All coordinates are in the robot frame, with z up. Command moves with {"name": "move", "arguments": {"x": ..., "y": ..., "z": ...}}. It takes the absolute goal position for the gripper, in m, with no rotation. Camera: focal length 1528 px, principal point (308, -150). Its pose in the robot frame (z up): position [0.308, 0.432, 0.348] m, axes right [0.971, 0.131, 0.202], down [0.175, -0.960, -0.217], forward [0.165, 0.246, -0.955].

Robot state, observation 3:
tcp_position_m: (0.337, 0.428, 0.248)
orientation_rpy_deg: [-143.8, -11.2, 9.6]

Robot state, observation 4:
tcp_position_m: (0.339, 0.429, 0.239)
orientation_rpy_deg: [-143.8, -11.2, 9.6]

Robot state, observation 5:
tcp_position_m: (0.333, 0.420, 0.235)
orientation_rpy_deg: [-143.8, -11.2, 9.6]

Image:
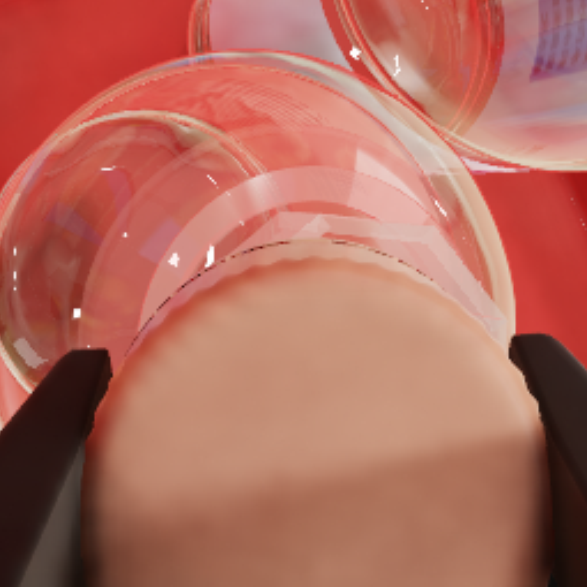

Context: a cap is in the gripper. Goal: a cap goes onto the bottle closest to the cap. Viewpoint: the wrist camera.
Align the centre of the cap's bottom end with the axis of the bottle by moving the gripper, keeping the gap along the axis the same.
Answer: {"name": "move", "arguments": {"x": 0.338, "y": 0.425, "z": 0.235}}
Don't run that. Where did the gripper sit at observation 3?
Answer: (0.337, 0.428, 0.248)
